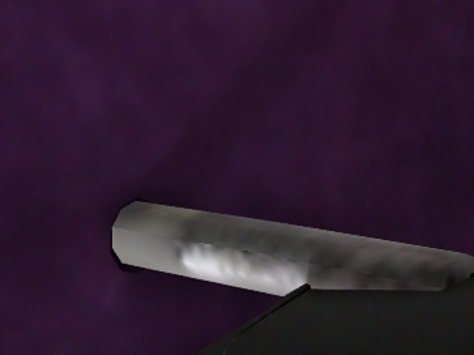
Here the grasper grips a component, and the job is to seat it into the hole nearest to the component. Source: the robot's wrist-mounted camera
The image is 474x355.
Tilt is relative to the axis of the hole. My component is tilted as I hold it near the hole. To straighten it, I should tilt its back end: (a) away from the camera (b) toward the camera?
a

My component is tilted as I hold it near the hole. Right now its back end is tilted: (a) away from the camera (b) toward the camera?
b

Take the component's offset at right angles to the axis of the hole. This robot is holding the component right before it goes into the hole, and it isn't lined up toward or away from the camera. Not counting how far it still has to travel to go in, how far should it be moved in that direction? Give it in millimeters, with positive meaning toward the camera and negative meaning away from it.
-0.7 mm

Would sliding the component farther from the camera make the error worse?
No
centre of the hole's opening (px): (137, 235)
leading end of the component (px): (135, 233)
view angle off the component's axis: 42°
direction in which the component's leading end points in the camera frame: [-0.70, -0.07, 0.71]

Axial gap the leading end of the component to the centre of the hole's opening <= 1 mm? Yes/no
yes
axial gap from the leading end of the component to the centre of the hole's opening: 0.4 mm
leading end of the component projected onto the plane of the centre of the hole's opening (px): (132, 232)
